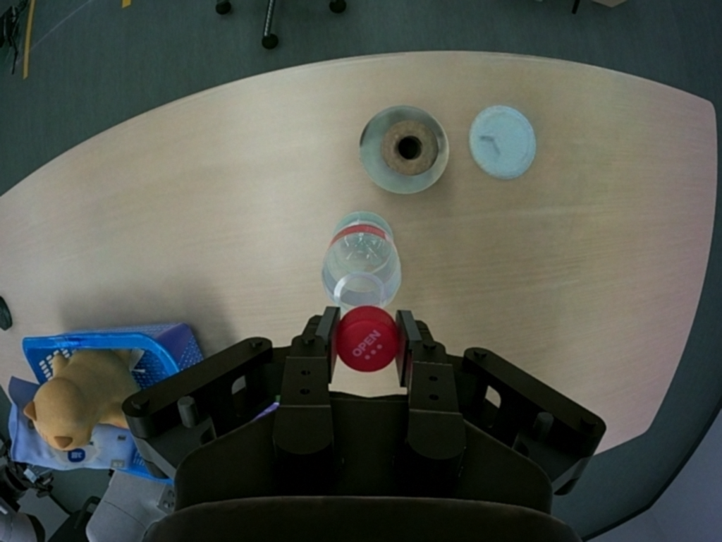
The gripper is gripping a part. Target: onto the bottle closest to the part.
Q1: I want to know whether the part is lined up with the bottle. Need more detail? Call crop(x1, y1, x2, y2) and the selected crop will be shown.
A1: crop(290, 240, 440, 390)
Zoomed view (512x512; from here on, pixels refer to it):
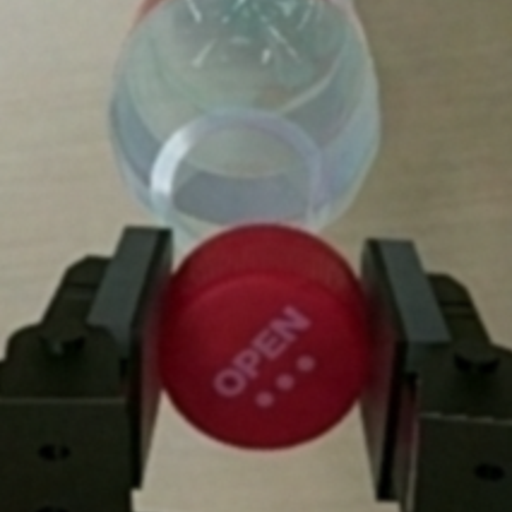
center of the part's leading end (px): [264, 315]
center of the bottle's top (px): [240, 193]
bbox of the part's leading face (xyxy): [163, 223, 365, 400]
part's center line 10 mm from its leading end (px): [263, 350]
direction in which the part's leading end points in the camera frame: [0.03, -0.29, 0.96]
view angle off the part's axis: 28.0°
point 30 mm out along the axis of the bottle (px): [237, 276]
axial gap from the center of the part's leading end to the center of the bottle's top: 40.5 mm
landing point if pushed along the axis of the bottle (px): [264, 196]
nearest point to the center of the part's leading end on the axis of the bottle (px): [235, 312]

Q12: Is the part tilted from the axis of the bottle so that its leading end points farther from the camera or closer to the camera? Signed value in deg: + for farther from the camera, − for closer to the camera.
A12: 3.2

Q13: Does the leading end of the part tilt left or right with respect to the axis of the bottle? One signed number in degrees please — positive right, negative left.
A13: 0.7
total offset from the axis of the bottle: 4.2 mm
